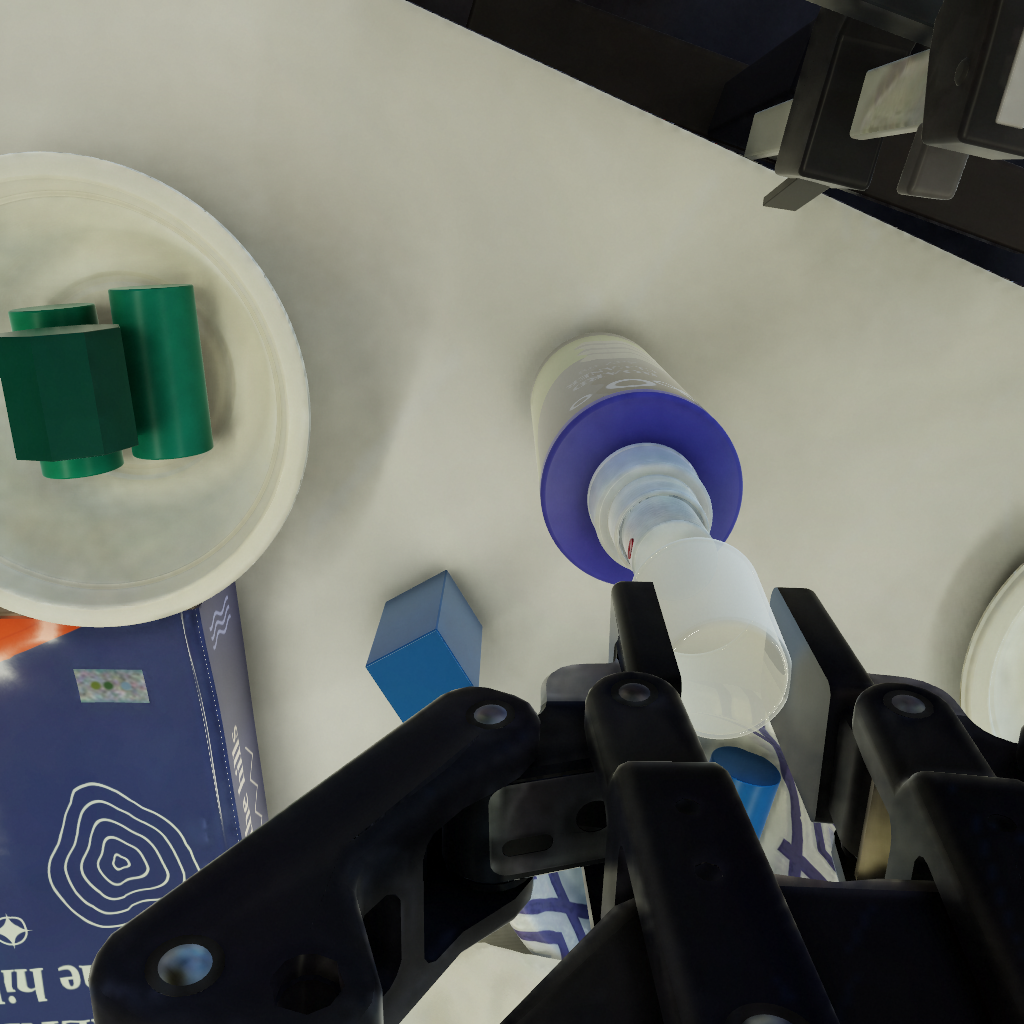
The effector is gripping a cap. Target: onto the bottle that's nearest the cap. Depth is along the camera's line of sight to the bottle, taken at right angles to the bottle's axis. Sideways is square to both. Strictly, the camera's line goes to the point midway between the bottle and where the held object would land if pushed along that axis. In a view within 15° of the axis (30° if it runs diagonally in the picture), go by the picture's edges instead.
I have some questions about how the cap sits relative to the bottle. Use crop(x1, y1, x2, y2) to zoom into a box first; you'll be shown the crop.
crop(600, 520, 860, 780)
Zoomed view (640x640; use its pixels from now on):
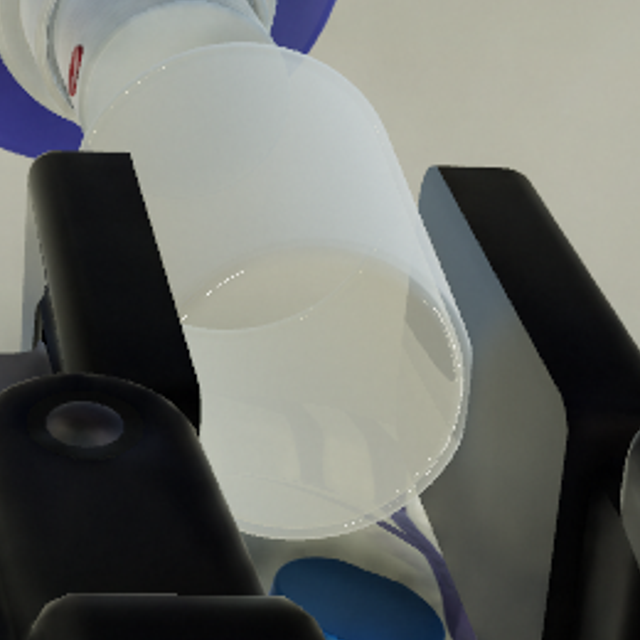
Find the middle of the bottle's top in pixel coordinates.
(185, 103)
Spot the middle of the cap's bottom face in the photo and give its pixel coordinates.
(232, 192)
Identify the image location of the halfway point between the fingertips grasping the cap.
(261, 278)
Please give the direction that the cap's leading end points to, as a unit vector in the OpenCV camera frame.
[0.02, -0.33, 0.94]
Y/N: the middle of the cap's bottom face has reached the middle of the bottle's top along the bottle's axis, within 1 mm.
no
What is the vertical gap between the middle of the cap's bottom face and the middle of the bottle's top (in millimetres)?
14.9
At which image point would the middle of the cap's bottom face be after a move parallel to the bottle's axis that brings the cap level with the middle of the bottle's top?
(200, 124)
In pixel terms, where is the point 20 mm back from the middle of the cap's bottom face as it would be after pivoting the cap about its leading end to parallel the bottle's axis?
(283, 302)
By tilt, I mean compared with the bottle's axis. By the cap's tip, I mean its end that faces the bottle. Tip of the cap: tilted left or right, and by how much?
Right by 2°
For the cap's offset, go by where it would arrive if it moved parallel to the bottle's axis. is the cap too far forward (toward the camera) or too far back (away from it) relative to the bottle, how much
too far back, 2.2 mm
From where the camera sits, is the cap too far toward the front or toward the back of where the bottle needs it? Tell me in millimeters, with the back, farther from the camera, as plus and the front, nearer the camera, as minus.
+2.2 mm
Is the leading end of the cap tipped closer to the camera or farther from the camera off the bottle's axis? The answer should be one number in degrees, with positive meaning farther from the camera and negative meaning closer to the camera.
-2
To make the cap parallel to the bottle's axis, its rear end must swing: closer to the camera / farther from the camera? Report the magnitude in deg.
2° closer
